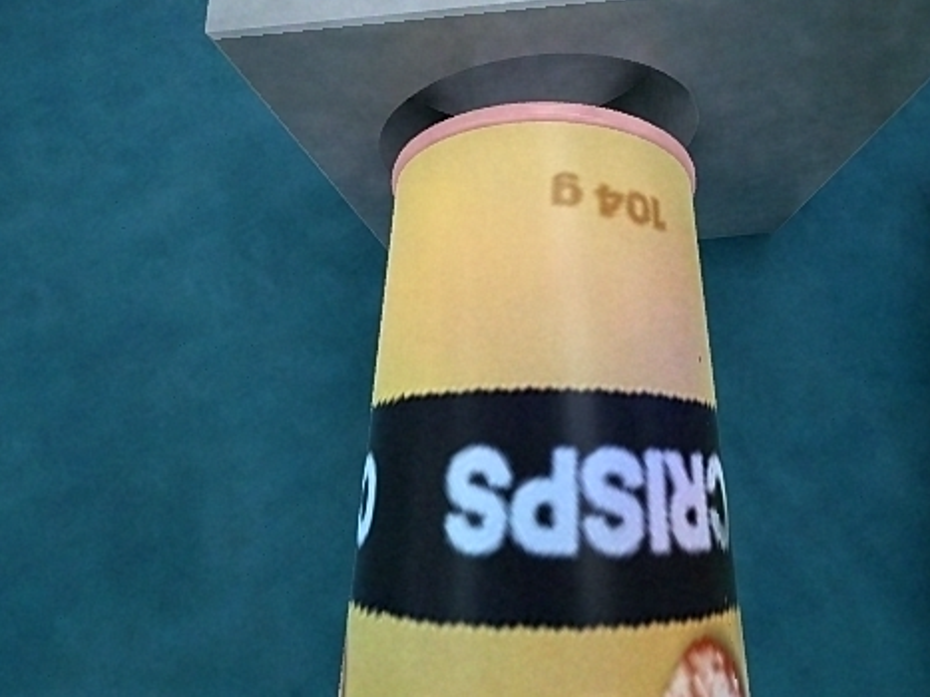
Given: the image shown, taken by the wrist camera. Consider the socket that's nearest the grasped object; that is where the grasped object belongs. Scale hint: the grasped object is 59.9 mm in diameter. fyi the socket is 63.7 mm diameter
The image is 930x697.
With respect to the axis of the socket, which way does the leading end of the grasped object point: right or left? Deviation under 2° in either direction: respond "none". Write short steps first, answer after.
Leading end at (543, 187)
50 mm back along its center line: (543, 448)
If it were straight, that would be at (571, 447)
The difference has a component of 27.6 px left
At about 5.8 px/mm, that's 27.6 / 5.8 = 4.8 mm
Its back end leans asin(4.8 / 50) = 6° that way, so its leading end points right
Answer: right
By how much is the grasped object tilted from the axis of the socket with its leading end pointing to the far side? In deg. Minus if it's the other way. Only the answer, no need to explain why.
4
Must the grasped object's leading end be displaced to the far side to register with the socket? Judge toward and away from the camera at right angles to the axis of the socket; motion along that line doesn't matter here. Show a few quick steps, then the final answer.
Leading end at (543, 187), socket at (539, 149)
Gap along the axis ≈ 7.2 mm
Pushed straight in, it lands at (539, 155)
Its miss has a component of 6.2 px to the far side
Scale that way ≈ 2.21 px/mm
Offset = 6.2 / 2.21 = 2.8 mm
Answer: no
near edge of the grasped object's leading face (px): (534, 99)
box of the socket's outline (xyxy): [378, 53, 698, 209]
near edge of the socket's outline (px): (529, 55)
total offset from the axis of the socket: 2.8 mm
